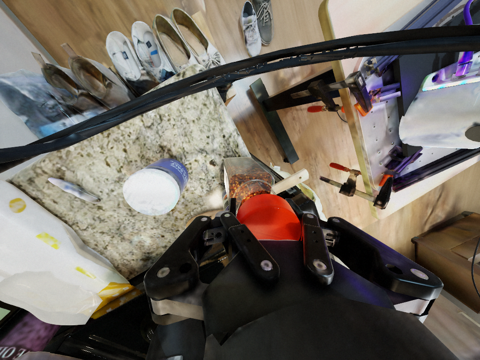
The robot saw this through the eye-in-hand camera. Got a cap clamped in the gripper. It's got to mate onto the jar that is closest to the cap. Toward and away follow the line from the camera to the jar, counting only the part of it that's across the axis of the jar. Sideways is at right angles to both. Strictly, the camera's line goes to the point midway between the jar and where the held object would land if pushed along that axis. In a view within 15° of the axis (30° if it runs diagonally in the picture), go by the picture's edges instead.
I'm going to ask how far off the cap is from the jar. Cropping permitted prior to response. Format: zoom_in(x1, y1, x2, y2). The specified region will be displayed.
zoom_in(210, 150, 310, 250)
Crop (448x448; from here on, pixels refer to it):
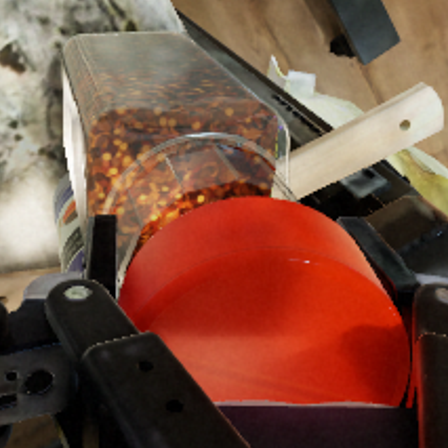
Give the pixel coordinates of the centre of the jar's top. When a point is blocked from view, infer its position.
[222, 270]
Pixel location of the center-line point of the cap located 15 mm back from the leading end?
[256, 357]
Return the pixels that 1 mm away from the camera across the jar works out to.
3.4
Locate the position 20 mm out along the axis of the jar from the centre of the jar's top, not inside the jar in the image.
[252, 325]
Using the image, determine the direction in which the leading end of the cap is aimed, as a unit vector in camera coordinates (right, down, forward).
[0.00, -0.36, 0.93]
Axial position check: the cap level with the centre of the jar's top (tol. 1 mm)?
No
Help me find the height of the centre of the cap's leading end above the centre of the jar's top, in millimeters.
12
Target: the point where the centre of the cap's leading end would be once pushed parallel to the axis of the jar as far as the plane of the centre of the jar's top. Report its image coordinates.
[227, 278]
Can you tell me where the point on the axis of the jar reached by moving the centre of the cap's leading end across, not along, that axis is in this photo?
[239, 302]
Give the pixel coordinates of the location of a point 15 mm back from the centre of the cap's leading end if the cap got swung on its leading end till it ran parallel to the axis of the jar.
[269, 356]
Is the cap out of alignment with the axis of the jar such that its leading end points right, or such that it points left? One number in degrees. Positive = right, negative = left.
+9
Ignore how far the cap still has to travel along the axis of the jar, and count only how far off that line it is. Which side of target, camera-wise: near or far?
Far.
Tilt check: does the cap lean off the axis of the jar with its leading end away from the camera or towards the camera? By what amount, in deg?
5° away
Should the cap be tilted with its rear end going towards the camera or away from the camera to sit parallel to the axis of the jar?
Away
